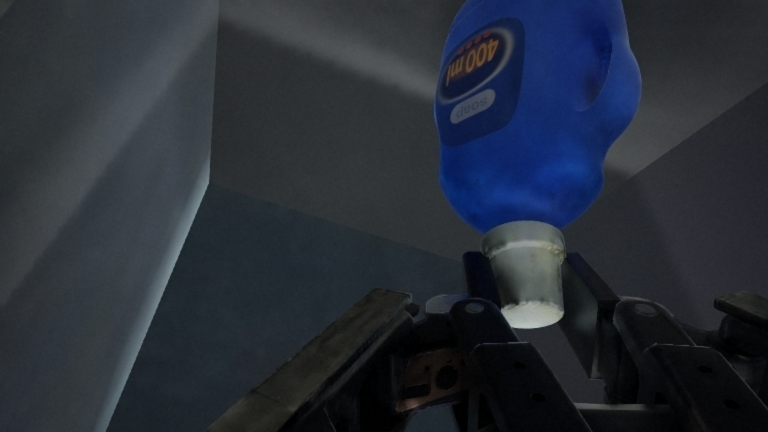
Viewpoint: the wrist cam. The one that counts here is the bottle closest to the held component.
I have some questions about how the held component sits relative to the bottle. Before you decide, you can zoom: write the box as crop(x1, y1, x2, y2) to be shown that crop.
crop(440, 170, 580, 310)
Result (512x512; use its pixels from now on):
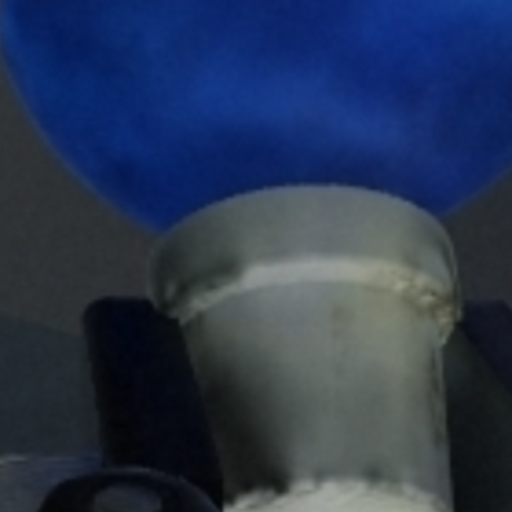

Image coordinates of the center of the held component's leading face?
(296, 263)

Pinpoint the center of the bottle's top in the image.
(299, 224)

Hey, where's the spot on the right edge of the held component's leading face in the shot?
(451, 254)

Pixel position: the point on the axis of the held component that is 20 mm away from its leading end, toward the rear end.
(319, 479)

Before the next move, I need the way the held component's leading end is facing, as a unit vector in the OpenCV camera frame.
[0.05, -0.83, 0.55]

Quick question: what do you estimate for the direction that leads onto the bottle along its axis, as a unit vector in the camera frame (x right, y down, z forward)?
[0.16, -0.85, 0.50]

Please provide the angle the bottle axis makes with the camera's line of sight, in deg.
59.9°

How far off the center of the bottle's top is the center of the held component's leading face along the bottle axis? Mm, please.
3.7 mm

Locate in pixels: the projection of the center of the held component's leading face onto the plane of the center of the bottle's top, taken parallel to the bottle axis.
(297, 225)

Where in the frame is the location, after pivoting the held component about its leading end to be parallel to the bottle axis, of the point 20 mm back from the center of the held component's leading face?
(288, 481)

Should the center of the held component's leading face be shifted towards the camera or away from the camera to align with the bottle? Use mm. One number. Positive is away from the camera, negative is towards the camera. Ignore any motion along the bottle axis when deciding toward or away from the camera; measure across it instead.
-0.3

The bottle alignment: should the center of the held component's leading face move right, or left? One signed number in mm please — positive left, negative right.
-0.2

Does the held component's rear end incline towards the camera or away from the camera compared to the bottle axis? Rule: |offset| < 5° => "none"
none
